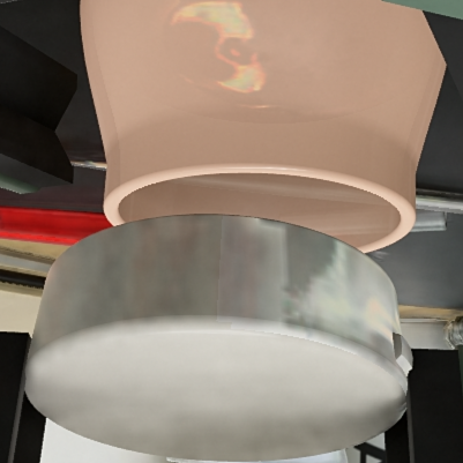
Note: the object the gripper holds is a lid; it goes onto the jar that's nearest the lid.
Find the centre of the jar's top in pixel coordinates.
(258, 223)

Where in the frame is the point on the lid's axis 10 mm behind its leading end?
(218, 361)

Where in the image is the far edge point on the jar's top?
(254, 263)

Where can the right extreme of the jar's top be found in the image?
(414, 230)

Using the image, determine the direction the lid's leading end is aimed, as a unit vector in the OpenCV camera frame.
[0.03, -0.86, 0.51]

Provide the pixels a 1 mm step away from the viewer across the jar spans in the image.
1.9

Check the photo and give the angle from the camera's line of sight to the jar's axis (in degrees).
73

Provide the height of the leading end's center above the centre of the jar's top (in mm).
12.2

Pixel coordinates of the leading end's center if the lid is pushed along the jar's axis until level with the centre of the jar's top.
(224, 232)

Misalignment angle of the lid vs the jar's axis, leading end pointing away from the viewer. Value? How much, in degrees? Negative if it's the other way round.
14

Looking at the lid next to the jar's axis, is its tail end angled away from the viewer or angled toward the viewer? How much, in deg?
14° toward

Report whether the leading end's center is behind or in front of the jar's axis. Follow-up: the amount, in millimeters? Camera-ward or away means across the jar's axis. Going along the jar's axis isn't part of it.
5.6 mm behind

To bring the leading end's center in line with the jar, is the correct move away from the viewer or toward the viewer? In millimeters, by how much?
5.6 mm toward

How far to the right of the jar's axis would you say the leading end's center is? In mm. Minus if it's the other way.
-5.5

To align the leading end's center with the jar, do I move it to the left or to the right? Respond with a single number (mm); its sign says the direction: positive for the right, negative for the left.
5.5
